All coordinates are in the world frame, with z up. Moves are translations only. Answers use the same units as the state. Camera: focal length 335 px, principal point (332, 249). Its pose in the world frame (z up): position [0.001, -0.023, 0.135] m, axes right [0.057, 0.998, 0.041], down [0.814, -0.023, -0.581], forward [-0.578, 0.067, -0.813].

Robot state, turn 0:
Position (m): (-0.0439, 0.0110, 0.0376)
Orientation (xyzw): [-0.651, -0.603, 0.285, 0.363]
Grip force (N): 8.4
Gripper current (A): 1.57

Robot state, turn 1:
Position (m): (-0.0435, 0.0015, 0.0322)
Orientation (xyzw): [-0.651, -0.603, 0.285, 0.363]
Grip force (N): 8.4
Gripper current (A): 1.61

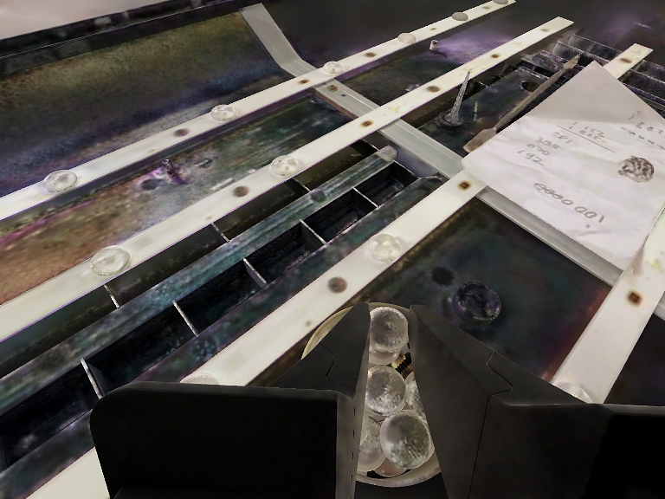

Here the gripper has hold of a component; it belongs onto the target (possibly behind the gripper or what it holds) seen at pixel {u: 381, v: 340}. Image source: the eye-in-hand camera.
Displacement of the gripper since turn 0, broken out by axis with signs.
(0.0004, -0.0095, -0.0054)
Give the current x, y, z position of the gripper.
(-0.0435, 0.0015, 0.0322)
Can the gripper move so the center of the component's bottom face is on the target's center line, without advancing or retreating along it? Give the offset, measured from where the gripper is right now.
(0.0000, -0.0001, 0.0000)
